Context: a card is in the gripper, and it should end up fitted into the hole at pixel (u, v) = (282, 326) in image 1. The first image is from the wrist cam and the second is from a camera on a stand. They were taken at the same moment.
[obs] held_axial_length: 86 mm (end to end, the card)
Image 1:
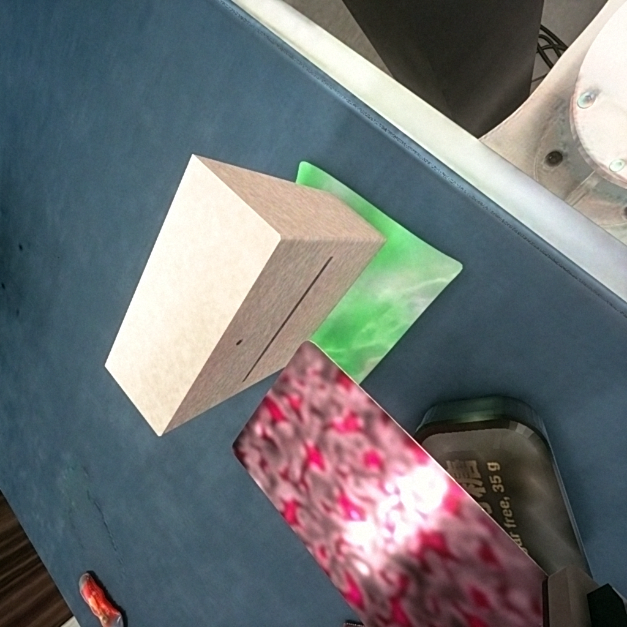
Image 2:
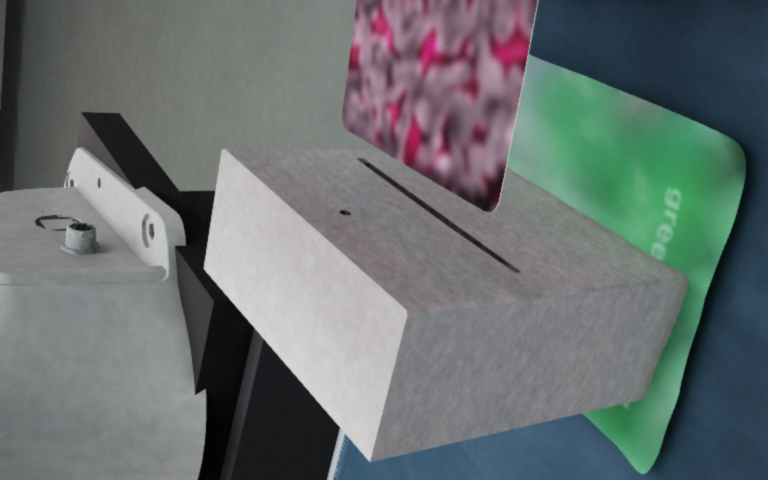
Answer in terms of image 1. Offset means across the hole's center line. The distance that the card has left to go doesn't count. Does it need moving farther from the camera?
Yes.
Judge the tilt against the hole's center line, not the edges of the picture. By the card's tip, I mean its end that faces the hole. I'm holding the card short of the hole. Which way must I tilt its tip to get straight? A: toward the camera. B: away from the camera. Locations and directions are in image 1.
A
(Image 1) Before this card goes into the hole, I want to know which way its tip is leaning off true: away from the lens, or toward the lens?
Away from the lens
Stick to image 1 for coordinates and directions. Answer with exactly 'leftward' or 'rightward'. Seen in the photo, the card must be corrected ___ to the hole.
rightward
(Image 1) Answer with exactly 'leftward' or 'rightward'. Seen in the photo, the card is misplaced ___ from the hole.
leftward
